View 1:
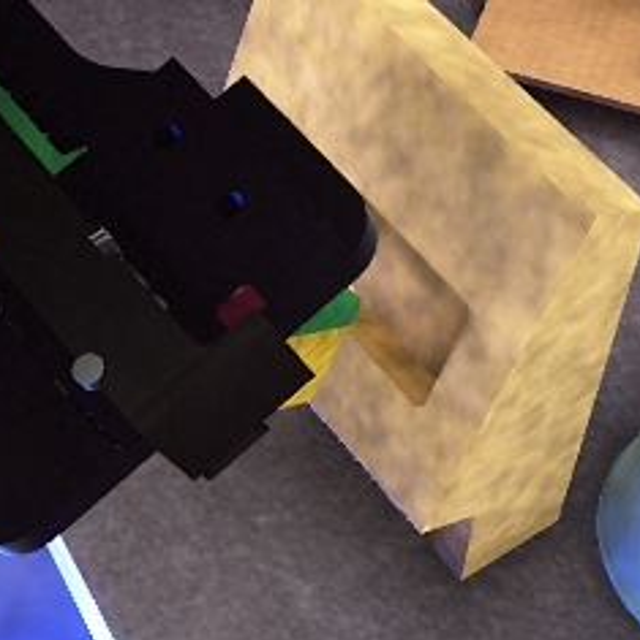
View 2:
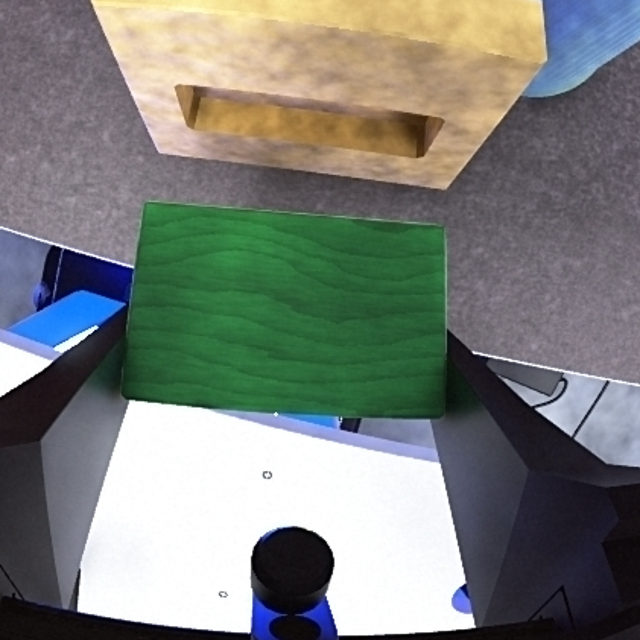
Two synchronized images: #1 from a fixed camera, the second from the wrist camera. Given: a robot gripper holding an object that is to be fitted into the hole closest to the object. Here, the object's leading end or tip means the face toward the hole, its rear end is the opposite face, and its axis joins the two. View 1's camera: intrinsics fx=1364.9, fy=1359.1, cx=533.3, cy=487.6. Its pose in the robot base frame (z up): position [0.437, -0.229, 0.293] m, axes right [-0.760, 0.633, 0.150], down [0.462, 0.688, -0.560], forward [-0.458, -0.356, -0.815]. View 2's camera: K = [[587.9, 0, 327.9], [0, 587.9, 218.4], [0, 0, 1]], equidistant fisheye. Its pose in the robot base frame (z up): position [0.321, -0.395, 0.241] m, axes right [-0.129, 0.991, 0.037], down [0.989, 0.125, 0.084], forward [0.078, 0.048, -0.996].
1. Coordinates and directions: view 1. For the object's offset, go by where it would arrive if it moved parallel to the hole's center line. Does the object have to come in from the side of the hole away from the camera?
No
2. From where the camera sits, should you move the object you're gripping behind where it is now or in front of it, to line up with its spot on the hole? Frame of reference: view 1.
Behind
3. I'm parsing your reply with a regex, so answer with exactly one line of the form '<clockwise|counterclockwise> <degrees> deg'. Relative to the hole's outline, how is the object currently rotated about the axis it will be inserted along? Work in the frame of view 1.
clockwise 2 deg
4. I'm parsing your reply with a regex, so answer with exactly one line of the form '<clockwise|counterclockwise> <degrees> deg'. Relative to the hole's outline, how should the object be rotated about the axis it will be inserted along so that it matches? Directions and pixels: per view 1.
counterclockwise 2 deg
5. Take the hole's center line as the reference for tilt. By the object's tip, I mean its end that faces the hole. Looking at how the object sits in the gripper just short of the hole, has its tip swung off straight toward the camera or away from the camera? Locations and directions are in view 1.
Its tip has swung 4° away from the camera.
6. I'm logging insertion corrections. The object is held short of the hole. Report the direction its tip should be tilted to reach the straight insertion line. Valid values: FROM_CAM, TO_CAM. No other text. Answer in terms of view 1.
TO_CAM
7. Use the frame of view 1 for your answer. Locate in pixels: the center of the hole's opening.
[342, 252]
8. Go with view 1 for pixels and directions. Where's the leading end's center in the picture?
[228, 232]
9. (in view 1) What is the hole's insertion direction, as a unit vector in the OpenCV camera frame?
[0.65, -0.22, 0.73]
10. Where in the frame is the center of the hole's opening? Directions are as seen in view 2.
[307, 122]
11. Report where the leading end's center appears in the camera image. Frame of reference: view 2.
[293, 228]
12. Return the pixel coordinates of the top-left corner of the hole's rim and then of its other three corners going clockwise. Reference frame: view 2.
[172, 83], [446, 118], [422, 159], [187, 129]
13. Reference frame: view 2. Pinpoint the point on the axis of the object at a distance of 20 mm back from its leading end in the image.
[288, 306]
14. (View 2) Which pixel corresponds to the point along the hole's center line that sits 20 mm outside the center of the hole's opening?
[298, 188]
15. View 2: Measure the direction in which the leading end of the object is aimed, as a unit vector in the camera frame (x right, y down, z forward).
[0.05, -0.94, 0.33]
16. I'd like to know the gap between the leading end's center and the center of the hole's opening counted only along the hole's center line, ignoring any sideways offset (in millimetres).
34
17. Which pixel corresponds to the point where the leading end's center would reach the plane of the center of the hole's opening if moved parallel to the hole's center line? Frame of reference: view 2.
[309, 108]
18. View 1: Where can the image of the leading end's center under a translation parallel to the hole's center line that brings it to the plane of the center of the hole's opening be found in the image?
[357, 218]
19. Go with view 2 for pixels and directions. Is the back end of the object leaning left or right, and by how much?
Right, 3°
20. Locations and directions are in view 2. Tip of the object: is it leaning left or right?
Left.
